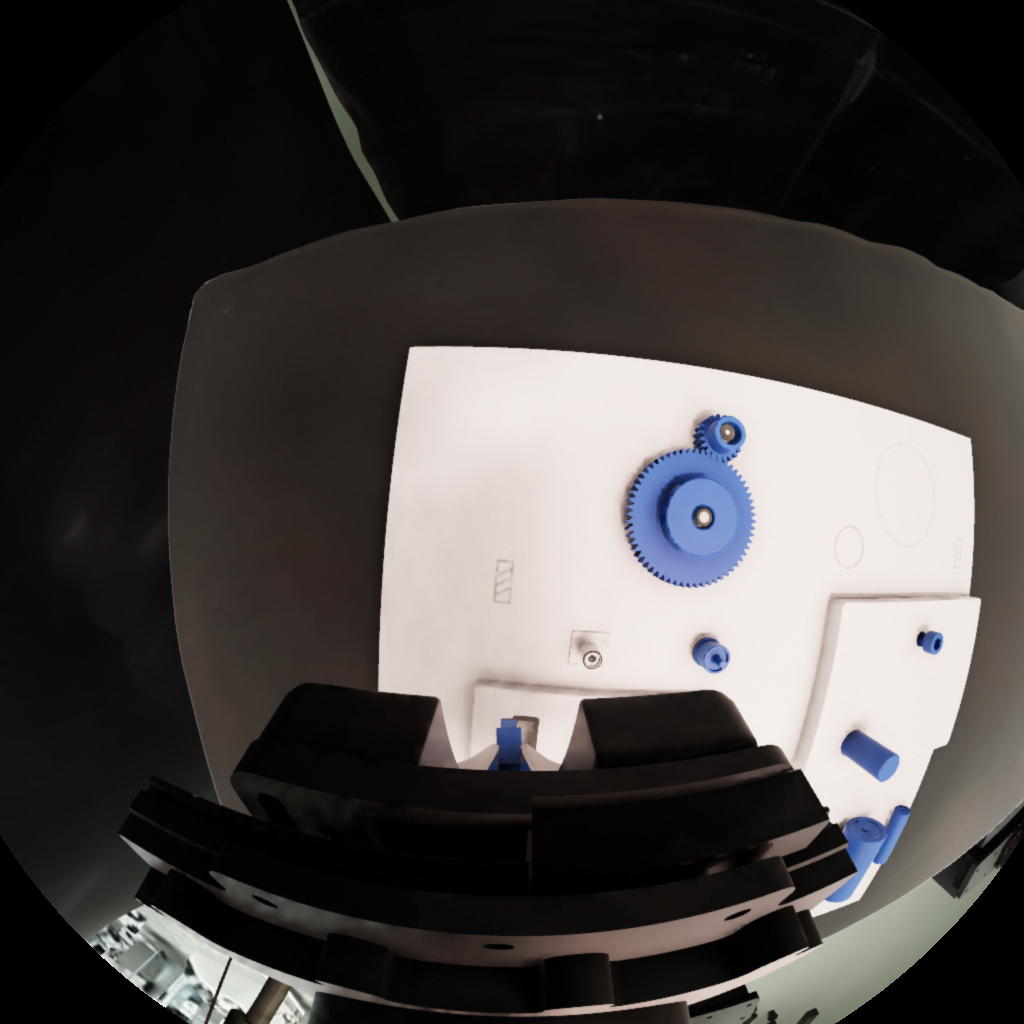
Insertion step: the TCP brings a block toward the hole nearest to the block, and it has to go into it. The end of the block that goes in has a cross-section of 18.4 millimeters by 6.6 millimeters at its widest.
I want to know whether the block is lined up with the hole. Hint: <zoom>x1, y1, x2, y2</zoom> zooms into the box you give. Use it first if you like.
<zoom>440, 650, 580, 790</zoom>
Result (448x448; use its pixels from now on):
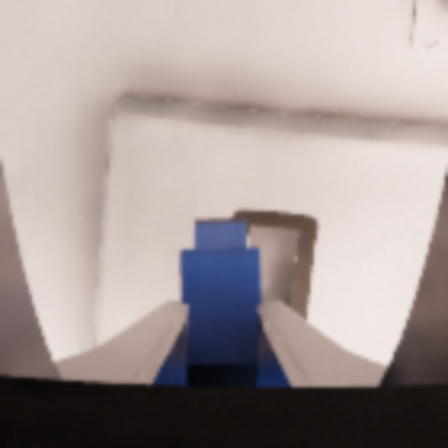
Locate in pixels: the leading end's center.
[222, 277]
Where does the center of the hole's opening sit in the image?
[268, 284]
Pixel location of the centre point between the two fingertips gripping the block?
[219, 328]
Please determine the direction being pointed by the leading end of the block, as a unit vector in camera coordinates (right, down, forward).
[-0.01, -0.04, 1.00]
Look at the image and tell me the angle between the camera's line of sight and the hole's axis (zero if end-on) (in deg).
28 degrees
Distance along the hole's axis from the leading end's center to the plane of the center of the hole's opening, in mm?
21.0 mm
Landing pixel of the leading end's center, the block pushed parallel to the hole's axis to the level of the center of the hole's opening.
[235, 211]
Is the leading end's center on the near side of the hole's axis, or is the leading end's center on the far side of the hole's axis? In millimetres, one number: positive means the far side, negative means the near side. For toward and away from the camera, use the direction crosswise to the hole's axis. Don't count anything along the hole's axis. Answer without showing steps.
-11.4
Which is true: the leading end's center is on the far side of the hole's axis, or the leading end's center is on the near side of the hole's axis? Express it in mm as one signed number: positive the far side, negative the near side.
-11.4
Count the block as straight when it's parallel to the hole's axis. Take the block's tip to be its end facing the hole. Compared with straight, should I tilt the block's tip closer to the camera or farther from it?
Farther from the camera.
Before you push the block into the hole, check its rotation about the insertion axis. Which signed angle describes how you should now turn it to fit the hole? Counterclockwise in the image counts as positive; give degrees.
-7°
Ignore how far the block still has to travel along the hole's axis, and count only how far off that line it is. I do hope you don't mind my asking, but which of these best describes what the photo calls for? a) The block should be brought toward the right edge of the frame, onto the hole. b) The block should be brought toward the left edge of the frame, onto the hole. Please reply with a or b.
a
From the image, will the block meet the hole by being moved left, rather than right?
No
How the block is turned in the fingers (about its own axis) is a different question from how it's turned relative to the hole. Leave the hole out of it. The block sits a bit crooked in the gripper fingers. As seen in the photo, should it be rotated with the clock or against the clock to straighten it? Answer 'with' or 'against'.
with
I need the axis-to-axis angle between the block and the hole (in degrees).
7 degrees
